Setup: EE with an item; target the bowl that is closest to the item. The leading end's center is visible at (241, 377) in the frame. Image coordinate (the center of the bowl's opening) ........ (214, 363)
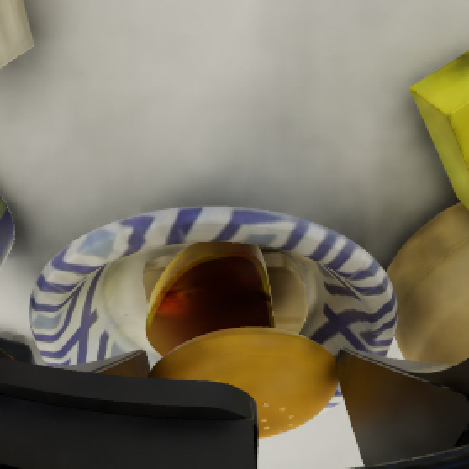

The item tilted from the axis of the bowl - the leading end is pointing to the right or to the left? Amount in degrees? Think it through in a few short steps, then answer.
Leading end at (241, 377)
10 mm back along its center line: (243, 398)
If it were straight, that would be at (243, 398)
The difference has a component of 0.3 px to the right
At about 2.7 px/mm, that's 0.3 / 2.7 = 0.1 mm
Its tail end leans asin(0.1 / 10) = 1° that way, so its leading end points to the left
Final answer: left, 1 deg
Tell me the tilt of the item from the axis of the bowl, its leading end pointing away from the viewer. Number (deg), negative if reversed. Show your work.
If it were straight, the item would be seen about 58° from end-on
It's seen about 58° from end-on
Its tail end leans 58 - 58 = 0°
Final answer: 0
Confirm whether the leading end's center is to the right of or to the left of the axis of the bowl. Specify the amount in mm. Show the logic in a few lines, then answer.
Leading end at (241, 377), bowl at (214, 363)
Gap along the axis ≈ 7.8 mm
Pushed straight in, it lands at (239, 361)
Its miss has a component of 25.1 px to the right
Scale that way ≈ 2.52 px/mm
Offset = 25.1 / 2.52 = 10.0 mm
Final answer: right, 10.0 mm
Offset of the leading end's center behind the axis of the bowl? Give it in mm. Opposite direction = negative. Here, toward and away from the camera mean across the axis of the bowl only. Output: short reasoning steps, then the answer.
Leading end at (241, 377), bowl at (214, 363)
Gap along the axis ≈ 7.8 mm
Pushed straight in, it lands at (239, 361)
Its miss has a component of 1.2 px toward the viewer
Scale that way ≈ 1.36 px/mm
Offset = 1.2 / 1.36 = 0.9 mm
Final answer: -0.9
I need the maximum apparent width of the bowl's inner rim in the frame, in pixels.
321 px
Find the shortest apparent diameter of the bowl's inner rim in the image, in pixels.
188 px
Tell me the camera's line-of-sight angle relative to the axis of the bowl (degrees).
56 deg
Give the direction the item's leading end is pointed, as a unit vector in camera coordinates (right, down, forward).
[-0.11, -0.43, 0.90]
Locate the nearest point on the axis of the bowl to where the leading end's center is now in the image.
(215, 379)
